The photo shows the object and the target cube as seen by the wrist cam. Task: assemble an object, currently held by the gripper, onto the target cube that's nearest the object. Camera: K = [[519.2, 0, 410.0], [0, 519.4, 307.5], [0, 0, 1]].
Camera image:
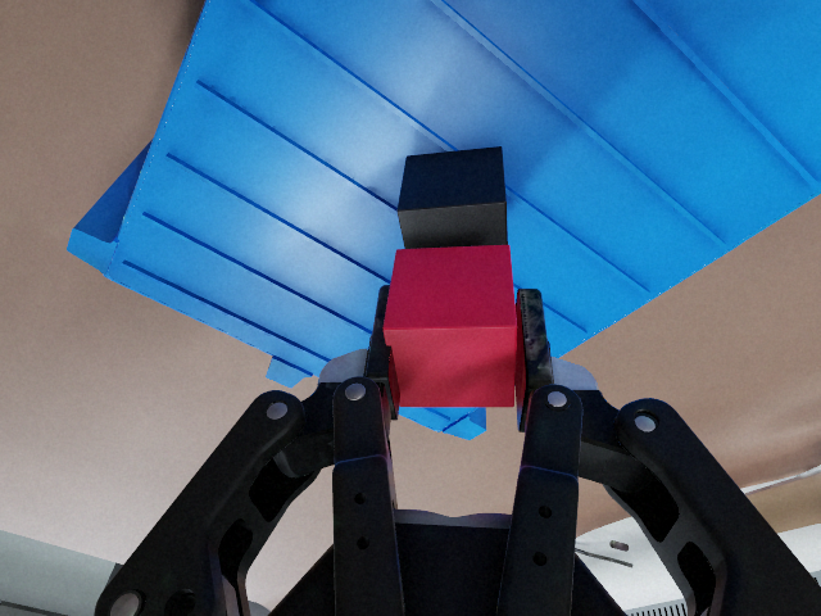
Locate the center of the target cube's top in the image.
[455, 249]
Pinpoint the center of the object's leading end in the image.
[455, 289]
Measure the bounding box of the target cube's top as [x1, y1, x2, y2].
[395, 200, 509, 289]
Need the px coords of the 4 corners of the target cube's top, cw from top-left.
[395, 210], [507, 200], [509, 283], [412, 289]
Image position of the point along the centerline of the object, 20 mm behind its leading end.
[453, 332]
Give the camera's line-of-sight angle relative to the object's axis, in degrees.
41
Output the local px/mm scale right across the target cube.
2.9
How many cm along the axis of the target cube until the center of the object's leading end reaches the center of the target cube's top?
1.35 cm
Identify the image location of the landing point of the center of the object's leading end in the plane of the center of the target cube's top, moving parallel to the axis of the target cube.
[456, 262]
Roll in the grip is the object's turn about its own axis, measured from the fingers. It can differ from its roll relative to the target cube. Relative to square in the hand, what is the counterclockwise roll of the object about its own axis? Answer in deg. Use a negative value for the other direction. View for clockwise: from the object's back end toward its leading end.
1
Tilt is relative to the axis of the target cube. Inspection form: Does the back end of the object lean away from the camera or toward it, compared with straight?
The back end leans 2° toward the camera.
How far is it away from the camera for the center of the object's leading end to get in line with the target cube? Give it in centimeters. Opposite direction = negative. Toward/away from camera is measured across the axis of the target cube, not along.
-0.60
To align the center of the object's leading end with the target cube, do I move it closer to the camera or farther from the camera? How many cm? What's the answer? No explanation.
0.60 cm closer
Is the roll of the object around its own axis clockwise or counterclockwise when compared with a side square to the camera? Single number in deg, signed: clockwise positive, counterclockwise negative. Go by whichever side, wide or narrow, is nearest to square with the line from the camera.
-5
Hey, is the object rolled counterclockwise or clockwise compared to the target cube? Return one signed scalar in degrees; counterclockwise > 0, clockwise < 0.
-2
